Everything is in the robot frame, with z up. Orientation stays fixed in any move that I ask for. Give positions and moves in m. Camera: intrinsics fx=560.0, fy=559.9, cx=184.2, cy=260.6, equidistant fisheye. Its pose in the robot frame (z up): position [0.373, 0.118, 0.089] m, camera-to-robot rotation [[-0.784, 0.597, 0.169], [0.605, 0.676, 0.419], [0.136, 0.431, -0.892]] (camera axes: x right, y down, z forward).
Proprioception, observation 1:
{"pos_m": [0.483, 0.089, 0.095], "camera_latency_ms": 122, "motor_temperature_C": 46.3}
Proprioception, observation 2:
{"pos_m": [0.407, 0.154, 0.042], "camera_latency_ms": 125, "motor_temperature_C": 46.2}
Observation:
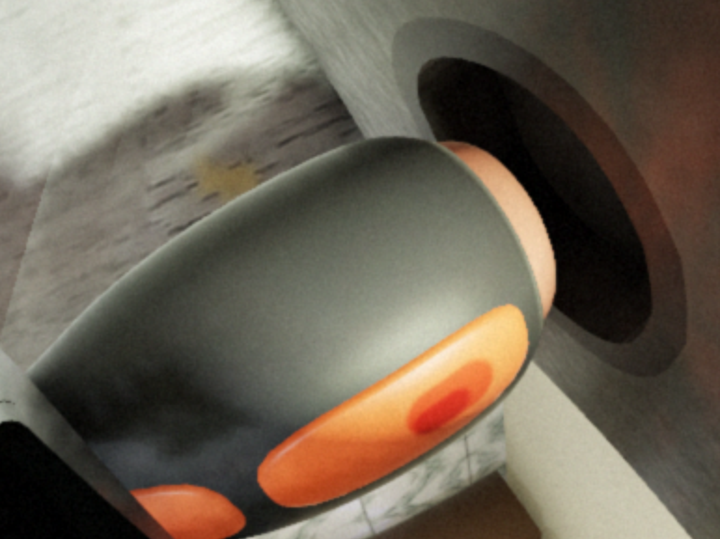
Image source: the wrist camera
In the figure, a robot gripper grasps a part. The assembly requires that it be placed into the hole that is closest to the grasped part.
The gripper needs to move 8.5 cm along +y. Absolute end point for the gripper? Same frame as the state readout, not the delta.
[0.407, 0.239, 0.042]
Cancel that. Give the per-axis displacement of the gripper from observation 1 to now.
[-0.076, 0.065, -0.053]
